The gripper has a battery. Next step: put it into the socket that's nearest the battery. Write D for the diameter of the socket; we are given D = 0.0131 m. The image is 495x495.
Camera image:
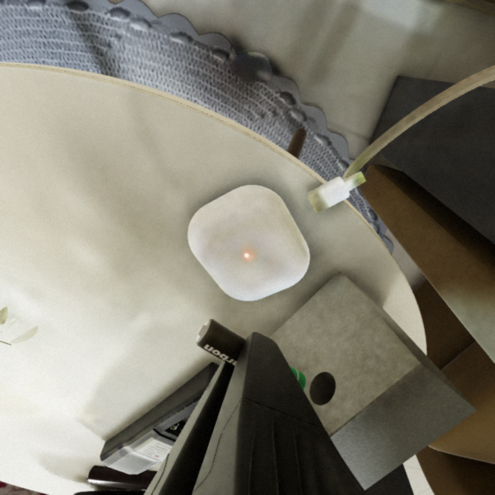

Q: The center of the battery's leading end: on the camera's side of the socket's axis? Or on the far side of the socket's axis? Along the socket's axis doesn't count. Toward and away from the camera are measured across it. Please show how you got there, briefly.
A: Leading end at (297, 386), socket at (322, 388)
Gap along the axis ≈ 12.5 mm
Pushed straight in, it lands at (319, 399)
Its miss has a component of 2.0 px towards the camera
Scale that way ≈ 1.96 px/mm
Offset = 2.0 / 1.96 = 1.0 mm
Final answer: camera's side

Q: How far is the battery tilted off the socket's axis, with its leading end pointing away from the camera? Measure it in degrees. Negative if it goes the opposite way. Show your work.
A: If it were straight, the battery would be seen about 48° from end-on
It's seen about 55° from end-on
Its rear end leans 55 - 48 = 7° away from the camera, so its leading end points towards the camera
Final answer: -7
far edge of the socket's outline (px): (311, 381)
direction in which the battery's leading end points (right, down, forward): [0.79, 0.56, 0.24]
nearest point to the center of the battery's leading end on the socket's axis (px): (301, 374)
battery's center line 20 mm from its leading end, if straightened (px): (259, 363)
